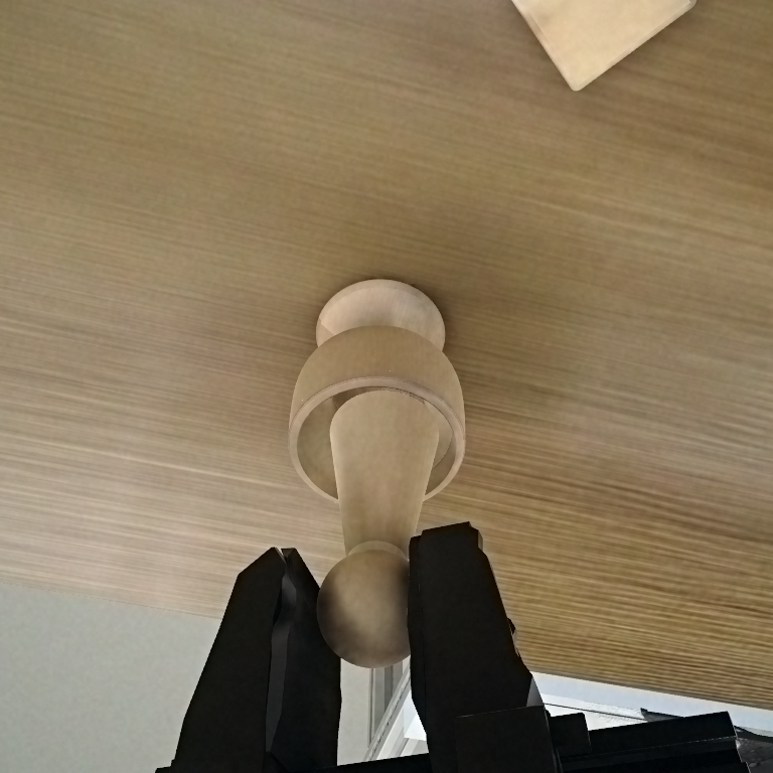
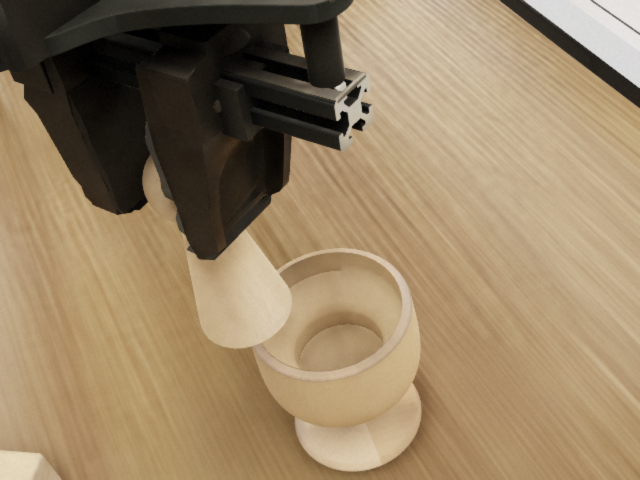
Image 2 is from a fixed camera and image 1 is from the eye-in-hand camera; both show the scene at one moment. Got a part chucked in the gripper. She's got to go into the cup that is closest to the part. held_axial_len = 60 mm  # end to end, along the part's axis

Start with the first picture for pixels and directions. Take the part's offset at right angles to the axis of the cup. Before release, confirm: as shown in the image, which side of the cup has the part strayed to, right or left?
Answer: Right
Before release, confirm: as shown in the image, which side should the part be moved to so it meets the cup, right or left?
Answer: Left
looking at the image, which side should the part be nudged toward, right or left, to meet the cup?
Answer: left
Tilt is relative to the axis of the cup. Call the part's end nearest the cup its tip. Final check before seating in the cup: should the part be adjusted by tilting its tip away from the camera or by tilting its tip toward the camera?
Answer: It should be adjusted by tilting its tip 2° toward the camera.
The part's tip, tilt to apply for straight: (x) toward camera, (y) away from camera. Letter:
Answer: x
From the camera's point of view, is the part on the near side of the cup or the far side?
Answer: The near side.
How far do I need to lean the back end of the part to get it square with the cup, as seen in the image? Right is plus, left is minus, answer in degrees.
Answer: 2°
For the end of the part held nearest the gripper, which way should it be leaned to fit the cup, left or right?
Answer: right
